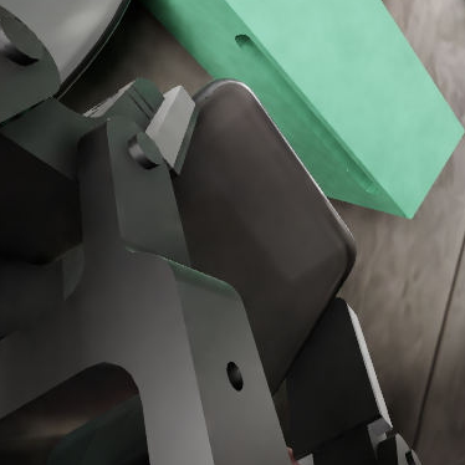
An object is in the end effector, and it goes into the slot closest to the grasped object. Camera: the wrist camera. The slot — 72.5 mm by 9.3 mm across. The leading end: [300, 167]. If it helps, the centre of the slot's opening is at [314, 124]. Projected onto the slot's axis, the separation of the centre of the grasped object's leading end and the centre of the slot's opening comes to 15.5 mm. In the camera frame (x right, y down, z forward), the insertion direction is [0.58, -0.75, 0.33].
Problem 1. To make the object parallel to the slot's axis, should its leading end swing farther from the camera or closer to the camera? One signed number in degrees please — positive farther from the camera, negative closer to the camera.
-12

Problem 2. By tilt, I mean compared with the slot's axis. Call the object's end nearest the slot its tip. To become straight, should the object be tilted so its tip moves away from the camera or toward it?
It should be tilted so its tip moves toward the camera.

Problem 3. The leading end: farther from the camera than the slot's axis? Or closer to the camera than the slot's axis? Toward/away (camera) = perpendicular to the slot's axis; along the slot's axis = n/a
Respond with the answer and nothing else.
Closer

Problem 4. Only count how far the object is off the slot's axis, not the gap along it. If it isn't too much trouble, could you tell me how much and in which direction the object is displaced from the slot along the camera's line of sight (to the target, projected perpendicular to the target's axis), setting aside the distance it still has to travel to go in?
5.0 mm toward the camera
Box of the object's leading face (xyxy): [235, 77, 357, 240]
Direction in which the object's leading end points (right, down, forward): [0.56, -0.64, 0.52]
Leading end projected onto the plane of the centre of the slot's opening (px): [329, 127]
